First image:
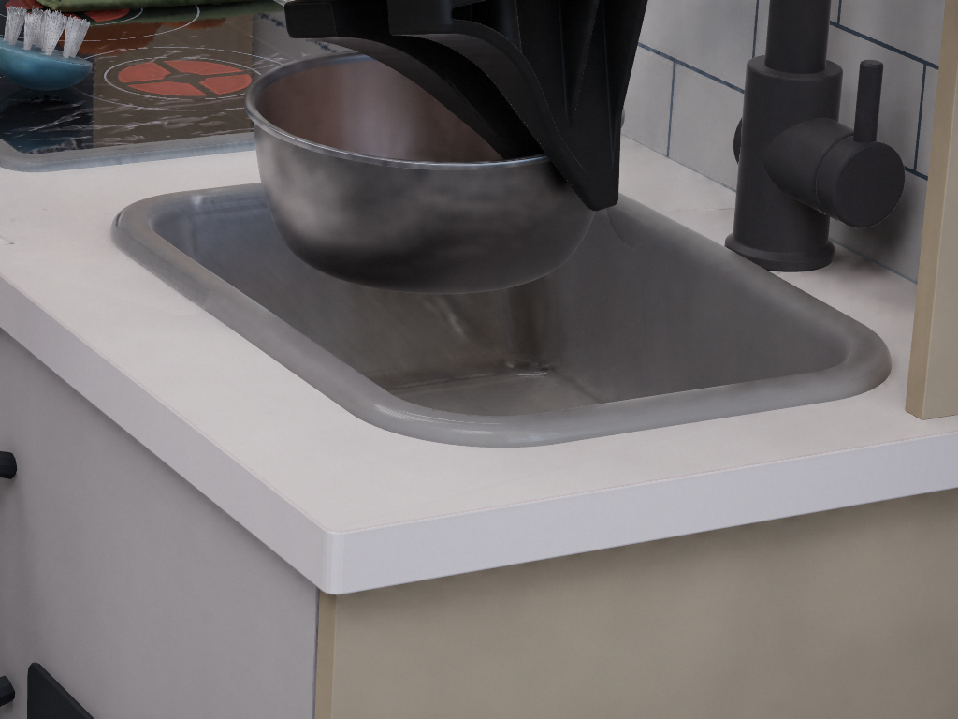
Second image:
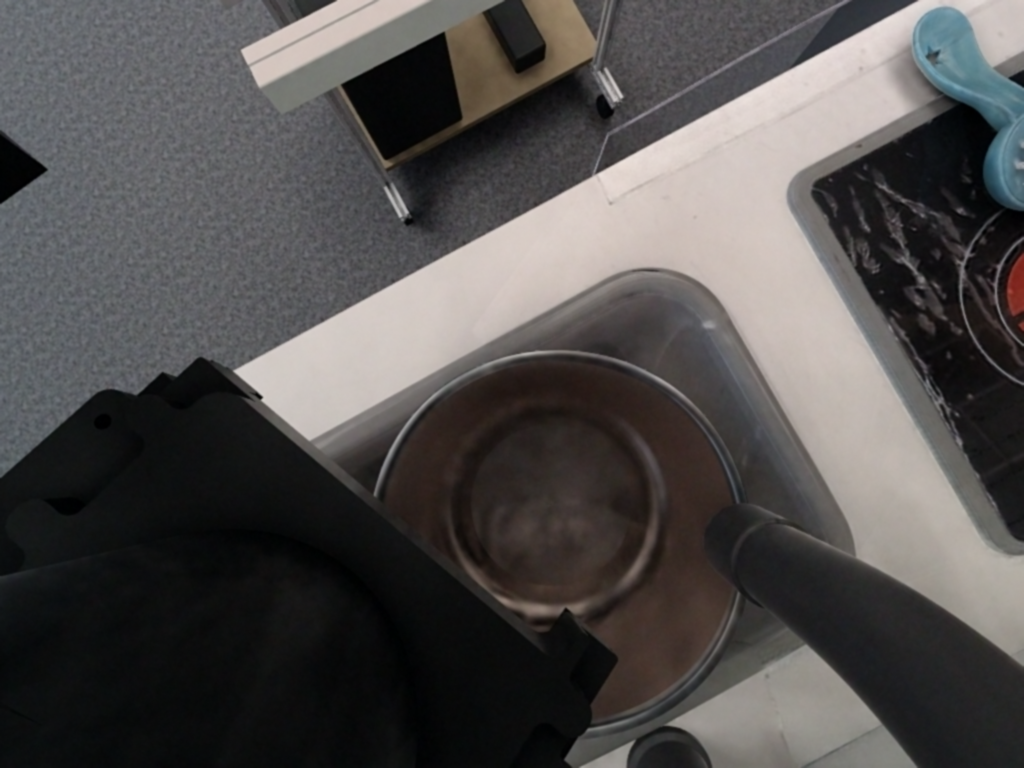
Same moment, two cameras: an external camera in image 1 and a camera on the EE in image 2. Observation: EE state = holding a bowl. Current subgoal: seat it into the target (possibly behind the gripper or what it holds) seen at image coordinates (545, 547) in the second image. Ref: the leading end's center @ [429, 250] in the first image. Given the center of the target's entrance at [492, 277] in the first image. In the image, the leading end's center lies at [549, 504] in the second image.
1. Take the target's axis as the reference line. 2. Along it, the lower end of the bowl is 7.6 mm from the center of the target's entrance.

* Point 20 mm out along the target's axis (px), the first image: [495, 217]
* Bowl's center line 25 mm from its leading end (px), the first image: [432, 176]
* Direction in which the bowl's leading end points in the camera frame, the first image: [-0.04, 0.93, 0.36]
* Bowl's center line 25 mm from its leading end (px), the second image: [552, 520]
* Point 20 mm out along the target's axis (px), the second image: [548, 564]
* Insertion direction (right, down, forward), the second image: [0.02, 0.04, 1.00]
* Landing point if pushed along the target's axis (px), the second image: [548, 500]
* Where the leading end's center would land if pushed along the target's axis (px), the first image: [428, 273]
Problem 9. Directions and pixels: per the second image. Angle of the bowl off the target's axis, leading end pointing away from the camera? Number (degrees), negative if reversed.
1
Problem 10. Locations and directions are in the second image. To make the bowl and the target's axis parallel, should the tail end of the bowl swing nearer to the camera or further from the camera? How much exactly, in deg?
Further, 1 degree
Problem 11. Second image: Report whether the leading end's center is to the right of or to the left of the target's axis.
Right
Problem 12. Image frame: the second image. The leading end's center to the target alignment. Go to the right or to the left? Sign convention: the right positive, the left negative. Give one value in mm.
-5.4
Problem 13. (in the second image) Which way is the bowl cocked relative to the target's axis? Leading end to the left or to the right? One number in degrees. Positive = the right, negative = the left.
1
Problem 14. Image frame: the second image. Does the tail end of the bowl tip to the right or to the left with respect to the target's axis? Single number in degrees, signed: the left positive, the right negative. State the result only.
1
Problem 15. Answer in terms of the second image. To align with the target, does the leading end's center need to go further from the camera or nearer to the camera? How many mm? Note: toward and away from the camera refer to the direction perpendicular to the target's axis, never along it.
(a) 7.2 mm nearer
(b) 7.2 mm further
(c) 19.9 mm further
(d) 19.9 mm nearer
c
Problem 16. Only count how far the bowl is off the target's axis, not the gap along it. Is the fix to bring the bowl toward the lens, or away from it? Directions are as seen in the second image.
Away from the lens, 19.9 mm.
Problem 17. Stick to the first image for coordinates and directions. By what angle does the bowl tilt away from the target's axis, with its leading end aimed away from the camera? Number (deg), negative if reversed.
2
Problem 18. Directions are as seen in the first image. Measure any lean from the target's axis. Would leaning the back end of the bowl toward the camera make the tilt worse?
Yes
